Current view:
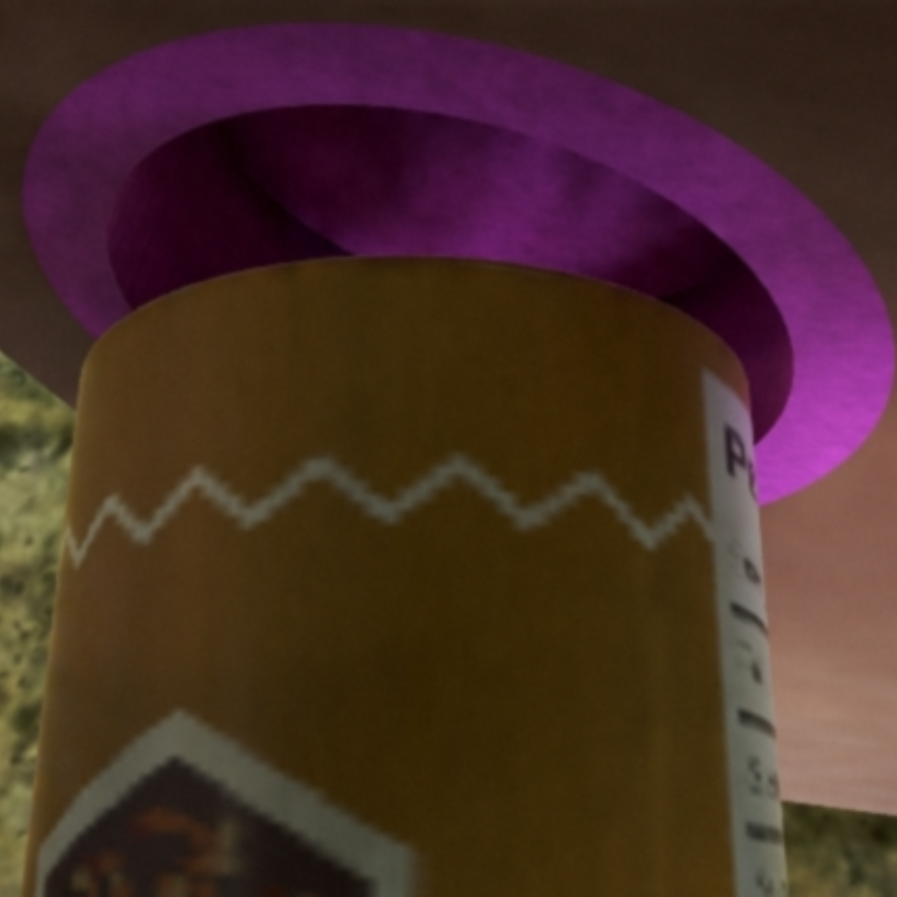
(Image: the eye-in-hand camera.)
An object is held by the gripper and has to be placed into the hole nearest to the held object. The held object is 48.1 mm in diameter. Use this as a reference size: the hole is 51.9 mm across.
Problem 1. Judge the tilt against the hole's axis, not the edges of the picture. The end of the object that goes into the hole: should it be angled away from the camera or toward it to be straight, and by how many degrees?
Away from the camera, 4°
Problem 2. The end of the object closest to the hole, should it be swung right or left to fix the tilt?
It should be swung right.
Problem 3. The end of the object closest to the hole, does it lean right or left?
It leans left.
